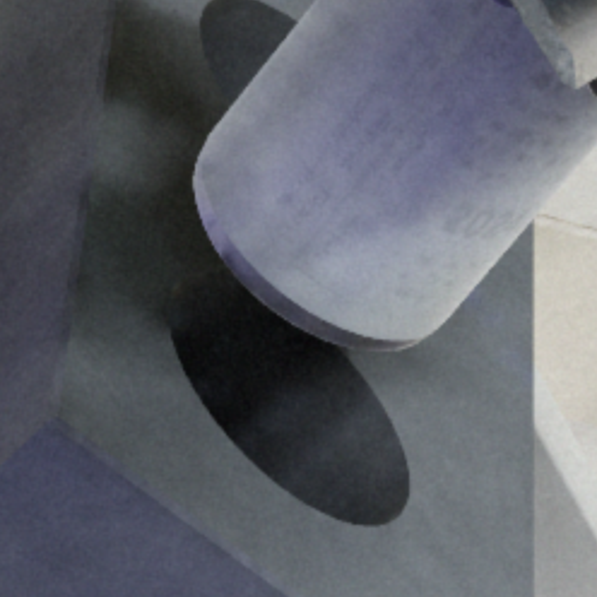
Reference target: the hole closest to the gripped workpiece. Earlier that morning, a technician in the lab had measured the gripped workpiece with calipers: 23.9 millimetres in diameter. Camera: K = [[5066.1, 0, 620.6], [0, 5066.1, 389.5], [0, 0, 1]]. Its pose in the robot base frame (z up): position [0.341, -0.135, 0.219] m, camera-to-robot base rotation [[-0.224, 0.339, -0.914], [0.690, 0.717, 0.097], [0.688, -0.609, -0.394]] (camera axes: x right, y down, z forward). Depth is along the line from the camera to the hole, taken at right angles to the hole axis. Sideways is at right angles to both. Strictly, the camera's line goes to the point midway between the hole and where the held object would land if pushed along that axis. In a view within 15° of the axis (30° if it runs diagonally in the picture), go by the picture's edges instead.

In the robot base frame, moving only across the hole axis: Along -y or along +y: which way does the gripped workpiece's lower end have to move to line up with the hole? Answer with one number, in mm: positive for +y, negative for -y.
7.5

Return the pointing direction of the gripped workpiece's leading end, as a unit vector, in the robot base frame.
[-0.14, 0.11, -0.98]

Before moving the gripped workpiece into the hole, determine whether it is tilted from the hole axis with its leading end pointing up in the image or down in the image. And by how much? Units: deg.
down, 6 degrees

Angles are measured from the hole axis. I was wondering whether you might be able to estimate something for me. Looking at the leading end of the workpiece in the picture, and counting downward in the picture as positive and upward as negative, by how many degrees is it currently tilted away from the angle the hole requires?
+6°

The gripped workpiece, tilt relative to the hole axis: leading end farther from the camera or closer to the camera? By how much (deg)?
farther, 9 degrees

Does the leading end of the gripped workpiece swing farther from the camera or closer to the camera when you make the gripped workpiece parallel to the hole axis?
closer

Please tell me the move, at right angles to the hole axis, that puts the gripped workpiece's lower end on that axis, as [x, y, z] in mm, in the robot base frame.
[2.8, 7.5, 0.0]
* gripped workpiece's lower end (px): (310, 248)
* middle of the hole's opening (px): (290, 397)
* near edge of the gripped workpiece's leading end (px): (251, 305)
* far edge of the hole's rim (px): (340, 349)
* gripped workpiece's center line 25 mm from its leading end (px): (483, 39)
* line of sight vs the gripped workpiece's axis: 57 degrees
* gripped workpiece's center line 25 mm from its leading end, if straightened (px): (523, 49)
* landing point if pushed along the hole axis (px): (235, 318)
